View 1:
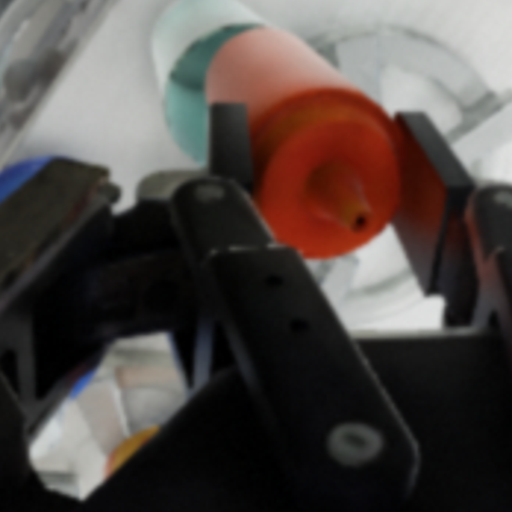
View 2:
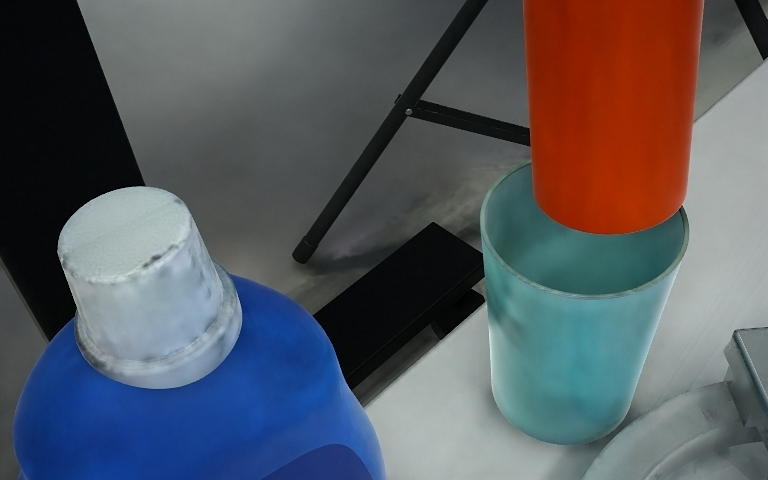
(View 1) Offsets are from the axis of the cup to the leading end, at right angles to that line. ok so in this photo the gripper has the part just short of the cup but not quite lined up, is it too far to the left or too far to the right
too far to the right
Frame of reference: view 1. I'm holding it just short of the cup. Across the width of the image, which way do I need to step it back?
To the left.
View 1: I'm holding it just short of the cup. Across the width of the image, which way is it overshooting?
To the right.
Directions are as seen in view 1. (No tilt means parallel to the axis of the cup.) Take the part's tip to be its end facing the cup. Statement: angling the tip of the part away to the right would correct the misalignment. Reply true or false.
false
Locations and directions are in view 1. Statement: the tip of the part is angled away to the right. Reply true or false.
true
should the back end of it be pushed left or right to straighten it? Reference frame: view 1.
right
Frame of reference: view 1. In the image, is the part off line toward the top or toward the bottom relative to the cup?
Toward the top
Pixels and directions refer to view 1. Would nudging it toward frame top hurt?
Yes
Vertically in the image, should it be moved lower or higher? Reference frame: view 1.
Lower
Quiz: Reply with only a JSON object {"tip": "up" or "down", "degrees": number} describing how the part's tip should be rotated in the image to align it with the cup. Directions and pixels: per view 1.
{"tip": "up", "degrees": 6}
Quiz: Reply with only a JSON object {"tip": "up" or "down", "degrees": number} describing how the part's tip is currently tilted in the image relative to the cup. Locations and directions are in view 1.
{"tip": "down", "degrees": 6}
